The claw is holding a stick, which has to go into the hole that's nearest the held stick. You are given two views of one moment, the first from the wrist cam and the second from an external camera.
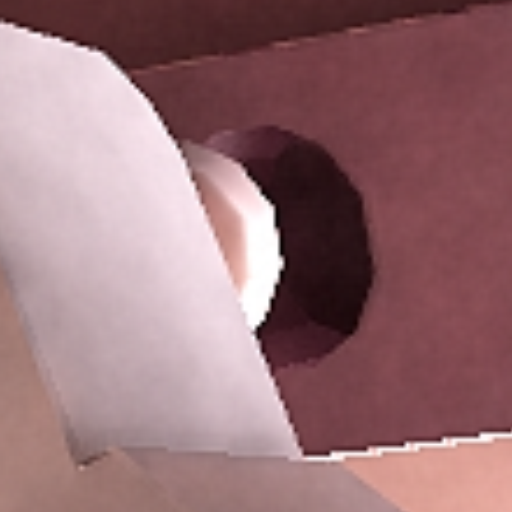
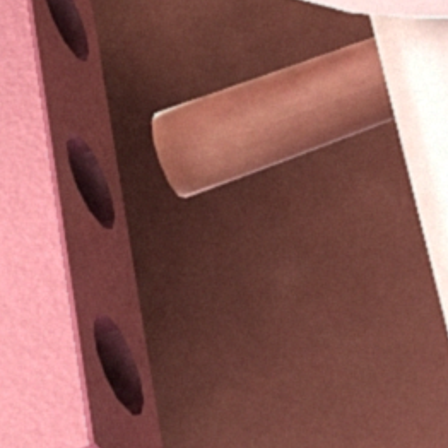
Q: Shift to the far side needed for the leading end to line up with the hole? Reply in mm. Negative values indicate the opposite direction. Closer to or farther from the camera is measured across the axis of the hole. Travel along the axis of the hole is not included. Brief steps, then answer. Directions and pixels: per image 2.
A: Image 2: leading end at (170, 155), hole at (90, 180)
Image 1: leading end at (180, 252), hole at (265, 249)
Let g be the gap along the axis, d the offset away from image 2's camera, and s the offset downward in image 2
s ≈ 0.7 mm
In image 2 it looks 11.0 mm out along the axis: 0.96 g + 0.28 d = 11.0
In image 1 it looks -0.9 mm across the axis (down is positive): -0.81 d - 0.59 s = -0.9
Solving: g = 11.3 mm, d = 0.6 mm
=> -0.6
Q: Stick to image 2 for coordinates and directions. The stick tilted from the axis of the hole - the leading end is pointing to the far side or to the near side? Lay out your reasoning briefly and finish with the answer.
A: If it were straight, the stick would be seen about 76° from end-on
It's seen about 74° from end-on
Its rear end leans 76 - 74 = 2° to the near side, so its leading end points to the far side
=> far side
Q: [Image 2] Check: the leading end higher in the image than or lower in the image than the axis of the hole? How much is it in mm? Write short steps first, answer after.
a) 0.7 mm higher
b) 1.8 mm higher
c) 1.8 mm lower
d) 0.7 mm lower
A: Leading end at (170, 155), hole at (90, 180)
Gap along the axis ≈ 11.3 mm
Pushed straight in, it lands at (94, 185)
Its miss has a component of 5.6 px toward the bottom of the picture
Scale that way ≈ 7.5 px/mm
Offset = 5.6 / 7.5 = 0.7 mm
=> d
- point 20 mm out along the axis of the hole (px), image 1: (105, 286)
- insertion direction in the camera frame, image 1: [0.39, -0.06, 0.92]
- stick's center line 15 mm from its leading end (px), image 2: (275, 120)
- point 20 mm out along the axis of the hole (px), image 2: (227, 127)
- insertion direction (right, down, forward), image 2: [-0.89, 0.34, 0.29]
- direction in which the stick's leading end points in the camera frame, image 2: [-0.90, 0.29, 0.32]
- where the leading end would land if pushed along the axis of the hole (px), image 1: (265, 233)
